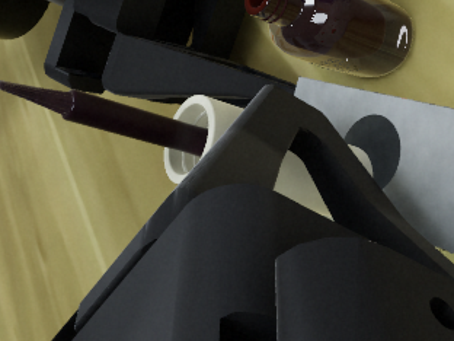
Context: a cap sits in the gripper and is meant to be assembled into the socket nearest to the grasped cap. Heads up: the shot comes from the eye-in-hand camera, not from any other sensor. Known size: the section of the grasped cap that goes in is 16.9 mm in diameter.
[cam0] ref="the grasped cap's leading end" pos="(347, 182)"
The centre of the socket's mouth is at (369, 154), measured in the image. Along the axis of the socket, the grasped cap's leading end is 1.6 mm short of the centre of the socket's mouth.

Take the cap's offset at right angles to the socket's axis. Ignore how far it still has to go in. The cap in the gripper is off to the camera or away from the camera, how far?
Away from the camera, 3.0 mm.

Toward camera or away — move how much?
3.0 mm toward the camera.

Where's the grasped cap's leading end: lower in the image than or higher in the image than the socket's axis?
lower

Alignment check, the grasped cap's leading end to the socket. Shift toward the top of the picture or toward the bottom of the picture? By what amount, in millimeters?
up, 6.9 mm

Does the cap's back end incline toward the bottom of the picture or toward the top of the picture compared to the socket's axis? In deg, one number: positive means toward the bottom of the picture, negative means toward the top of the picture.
-3

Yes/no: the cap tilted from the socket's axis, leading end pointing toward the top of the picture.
no

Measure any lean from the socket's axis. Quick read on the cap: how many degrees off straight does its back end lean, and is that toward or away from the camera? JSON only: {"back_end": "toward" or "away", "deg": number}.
{"back_end": "away", "deg": 4}
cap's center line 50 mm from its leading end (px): (142, 126)
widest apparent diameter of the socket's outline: 82 px
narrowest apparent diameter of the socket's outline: 59 px
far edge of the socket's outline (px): (340, 148)
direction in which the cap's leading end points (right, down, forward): [0.77, 0.26, 0.58]
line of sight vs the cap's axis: 48°
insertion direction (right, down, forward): [0.74, 0.21, 0.64]
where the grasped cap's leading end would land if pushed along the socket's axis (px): (352, 183)
